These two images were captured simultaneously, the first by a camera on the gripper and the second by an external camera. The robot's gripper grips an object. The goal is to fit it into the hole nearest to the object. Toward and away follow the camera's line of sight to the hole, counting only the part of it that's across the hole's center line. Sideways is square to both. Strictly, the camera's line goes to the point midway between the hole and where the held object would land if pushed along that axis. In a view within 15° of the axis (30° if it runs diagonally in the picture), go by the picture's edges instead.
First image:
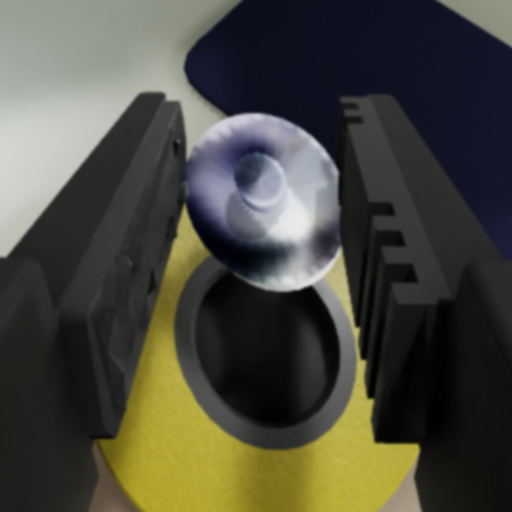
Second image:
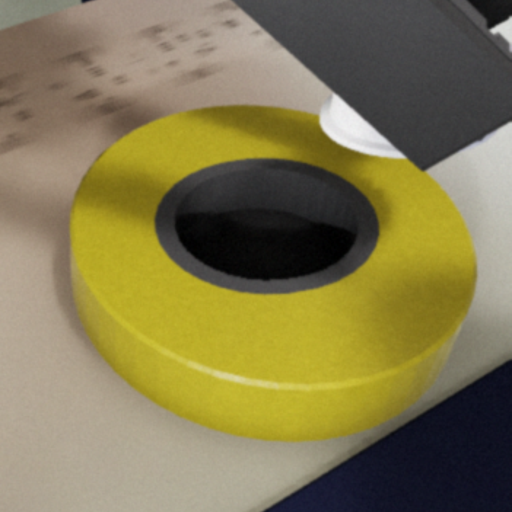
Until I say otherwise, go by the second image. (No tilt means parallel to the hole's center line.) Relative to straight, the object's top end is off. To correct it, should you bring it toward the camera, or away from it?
toward

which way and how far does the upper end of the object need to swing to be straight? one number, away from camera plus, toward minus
-5°

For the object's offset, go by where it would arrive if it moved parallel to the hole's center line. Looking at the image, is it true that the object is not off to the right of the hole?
No

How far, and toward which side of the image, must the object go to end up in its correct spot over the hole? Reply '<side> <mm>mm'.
left 16.8mm

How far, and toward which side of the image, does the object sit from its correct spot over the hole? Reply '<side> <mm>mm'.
right 16.8mm

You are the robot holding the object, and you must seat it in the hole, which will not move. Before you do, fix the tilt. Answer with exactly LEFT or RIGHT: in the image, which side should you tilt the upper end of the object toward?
RIGHT

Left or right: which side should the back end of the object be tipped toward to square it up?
Right

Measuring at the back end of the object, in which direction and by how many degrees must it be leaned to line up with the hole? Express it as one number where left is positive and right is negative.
-7°
